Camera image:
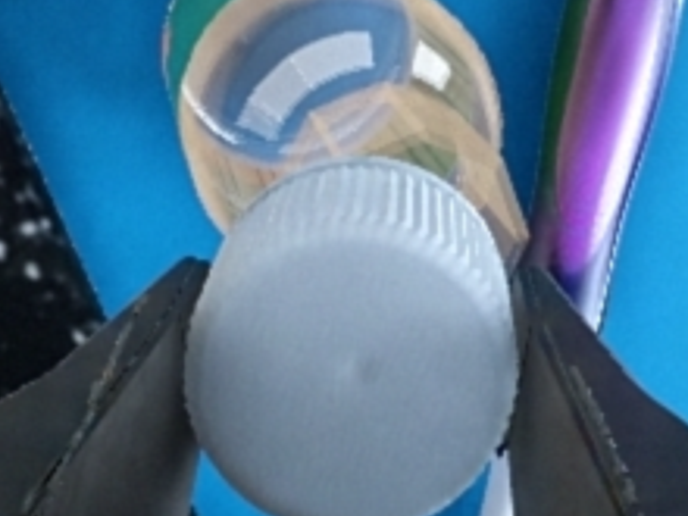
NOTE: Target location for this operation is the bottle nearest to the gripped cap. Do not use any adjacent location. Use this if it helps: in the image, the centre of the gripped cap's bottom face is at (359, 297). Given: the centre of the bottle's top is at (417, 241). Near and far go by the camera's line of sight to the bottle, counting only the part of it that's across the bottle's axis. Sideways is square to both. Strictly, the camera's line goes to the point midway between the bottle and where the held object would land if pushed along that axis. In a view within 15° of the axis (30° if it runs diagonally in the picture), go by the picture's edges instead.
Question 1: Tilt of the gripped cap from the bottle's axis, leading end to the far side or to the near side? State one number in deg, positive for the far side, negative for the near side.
11

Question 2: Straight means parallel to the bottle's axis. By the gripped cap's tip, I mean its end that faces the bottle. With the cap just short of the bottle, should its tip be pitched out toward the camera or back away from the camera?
Out toward the camera

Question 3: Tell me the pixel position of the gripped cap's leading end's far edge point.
(425, 423)

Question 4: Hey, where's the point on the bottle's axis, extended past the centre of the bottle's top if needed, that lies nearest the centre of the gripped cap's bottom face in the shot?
(430, 261)

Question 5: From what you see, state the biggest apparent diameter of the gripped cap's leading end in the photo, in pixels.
293

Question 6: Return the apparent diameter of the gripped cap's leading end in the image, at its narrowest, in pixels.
282

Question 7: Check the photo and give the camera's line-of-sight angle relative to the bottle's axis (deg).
26

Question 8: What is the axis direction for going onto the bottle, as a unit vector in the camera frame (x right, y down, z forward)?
[-0.26, -0.20, 0.95]

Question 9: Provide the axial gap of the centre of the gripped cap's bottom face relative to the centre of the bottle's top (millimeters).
5.8

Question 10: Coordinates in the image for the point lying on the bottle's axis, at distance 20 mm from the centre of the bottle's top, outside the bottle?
(466, 317)

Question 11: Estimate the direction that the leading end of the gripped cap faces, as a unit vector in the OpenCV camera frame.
[-0.02, -0.11, 0.99]

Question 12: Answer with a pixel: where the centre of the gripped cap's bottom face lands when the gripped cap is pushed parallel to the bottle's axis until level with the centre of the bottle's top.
(349, 276)

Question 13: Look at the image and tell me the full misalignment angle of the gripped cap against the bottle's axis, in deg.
15
